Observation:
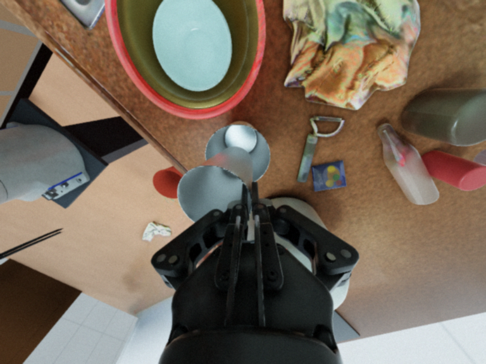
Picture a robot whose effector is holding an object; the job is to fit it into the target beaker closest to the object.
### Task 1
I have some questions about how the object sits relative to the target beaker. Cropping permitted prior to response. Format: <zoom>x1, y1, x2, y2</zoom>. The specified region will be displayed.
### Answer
<zoom>170, 90, 310, 230</zoom>
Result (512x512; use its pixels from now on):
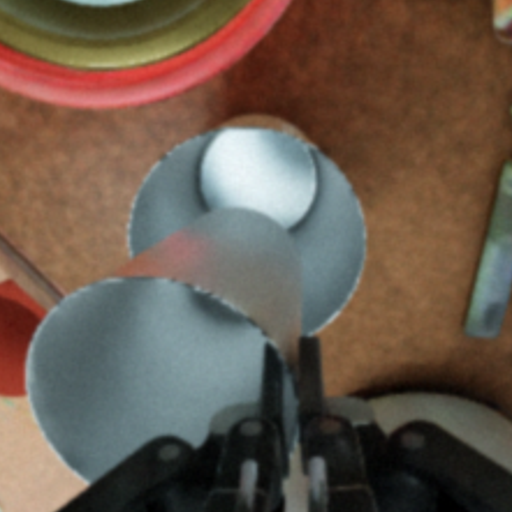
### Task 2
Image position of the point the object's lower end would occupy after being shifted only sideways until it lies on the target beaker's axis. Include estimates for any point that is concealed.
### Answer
(245, 257)
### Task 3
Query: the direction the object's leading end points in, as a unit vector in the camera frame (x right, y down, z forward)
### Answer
[0.15, -0.44, 0.89]
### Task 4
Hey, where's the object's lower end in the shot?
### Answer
(240, 267)
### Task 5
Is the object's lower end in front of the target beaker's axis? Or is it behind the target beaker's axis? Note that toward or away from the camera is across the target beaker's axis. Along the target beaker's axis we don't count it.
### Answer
behind
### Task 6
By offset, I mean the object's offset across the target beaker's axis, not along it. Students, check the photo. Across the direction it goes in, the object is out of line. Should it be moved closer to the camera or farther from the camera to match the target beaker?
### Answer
Closer
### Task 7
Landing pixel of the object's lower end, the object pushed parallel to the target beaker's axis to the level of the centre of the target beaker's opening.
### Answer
(241, 259)
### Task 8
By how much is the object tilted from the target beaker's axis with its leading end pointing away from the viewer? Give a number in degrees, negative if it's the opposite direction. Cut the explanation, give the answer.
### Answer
1
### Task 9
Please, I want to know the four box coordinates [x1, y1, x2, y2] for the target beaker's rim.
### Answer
[130, 128, 363, 349]
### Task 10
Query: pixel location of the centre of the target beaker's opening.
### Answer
(246, 249)
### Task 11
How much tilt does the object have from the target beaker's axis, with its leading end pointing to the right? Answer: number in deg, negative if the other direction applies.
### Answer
8
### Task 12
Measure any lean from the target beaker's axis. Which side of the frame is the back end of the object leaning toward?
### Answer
Left
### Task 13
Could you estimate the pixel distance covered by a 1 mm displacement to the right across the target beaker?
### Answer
2.1
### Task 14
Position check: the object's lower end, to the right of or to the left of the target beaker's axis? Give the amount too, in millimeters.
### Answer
left, 1.6 mm
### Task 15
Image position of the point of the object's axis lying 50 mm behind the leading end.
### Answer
(215, 310)
